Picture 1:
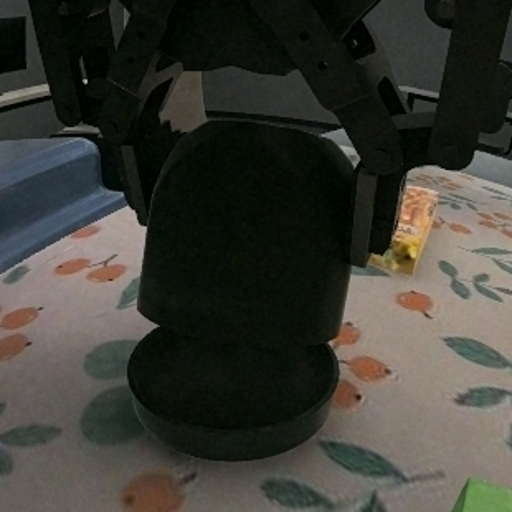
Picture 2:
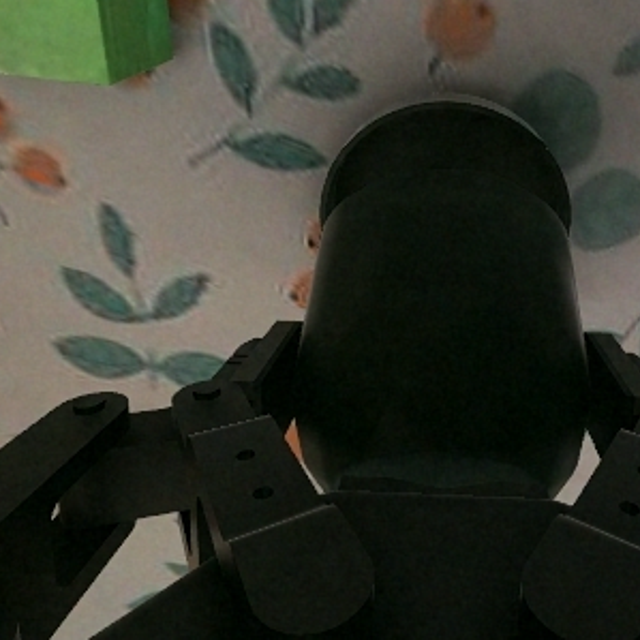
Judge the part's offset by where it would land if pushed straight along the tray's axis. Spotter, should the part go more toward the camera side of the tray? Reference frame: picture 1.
Yes
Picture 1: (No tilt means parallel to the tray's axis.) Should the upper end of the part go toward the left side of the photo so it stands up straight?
Yes
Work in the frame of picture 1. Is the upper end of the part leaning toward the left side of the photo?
No
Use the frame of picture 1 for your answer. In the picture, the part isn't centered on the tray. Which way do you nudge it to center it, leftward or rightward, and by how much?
Leftward, 1.8 mm
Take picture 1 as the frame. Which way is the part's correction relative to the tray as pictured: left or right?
Left
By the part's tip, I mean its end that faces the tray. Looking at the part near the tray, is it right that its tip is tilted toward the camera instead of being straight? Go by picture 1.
Yes
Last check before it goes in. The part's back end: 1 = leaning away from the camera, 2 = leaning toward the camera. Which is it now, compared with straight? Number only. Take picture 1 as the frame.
1
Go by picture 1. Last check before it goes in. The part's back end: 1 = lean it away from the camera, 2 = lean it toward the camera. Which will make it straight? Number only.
2
